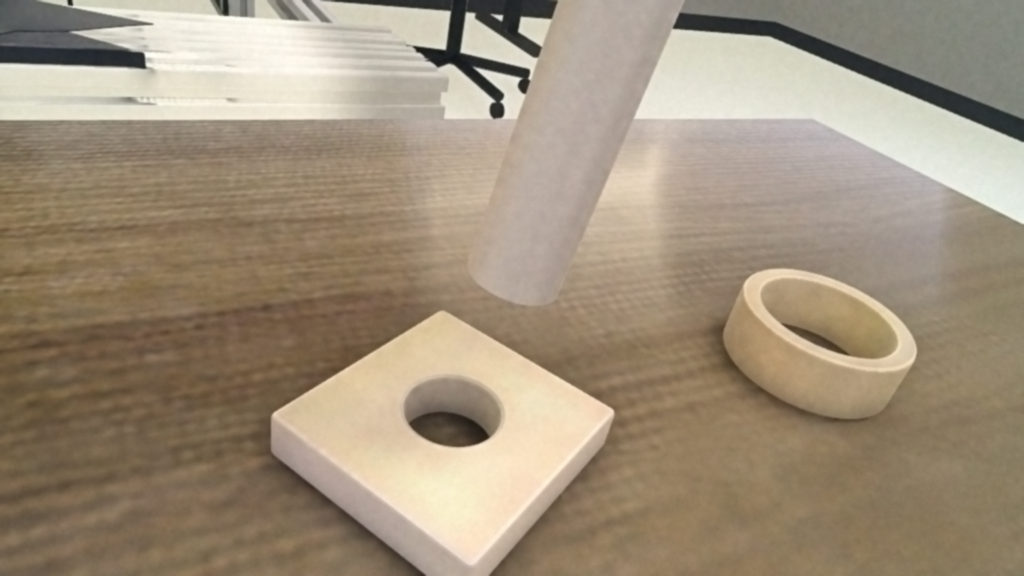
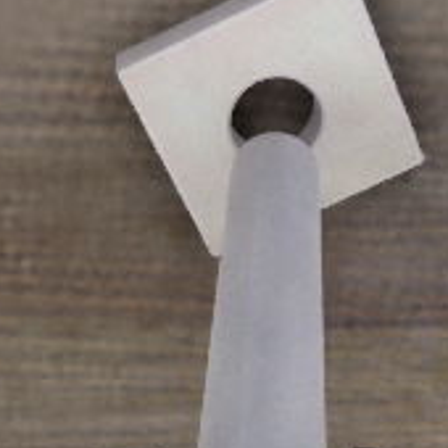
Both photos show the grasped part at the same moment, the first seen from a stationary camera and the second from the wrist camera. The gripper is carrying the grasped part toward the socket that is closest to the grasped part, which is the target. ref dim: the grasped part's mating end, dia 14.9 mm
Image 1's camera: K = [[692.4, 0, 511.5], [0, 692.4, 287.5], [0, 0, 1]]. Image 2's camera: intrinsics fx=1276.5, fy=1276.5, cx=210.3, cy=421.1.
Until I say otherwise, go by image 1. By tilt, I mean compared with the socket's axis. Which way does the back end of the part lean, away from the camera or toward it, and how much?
Away from the camera, 5 degrees.
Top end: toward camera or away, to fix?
toward
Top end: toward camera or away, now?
away
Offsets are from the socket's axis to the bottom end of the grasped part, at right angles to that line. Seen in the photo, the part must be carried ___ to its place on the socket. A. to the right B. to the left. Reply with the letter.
B
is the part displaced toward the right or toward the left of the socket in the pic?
toward the right
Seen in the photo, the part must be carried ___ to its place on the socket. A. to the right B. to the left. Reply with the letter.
B
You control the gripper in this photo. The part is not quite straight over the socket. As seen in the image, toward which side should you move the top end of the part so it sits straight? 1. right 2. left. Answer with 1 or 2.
2
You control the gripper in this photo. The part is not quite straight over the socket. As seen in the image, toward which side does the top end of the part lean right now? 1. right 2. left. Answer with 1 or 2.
1
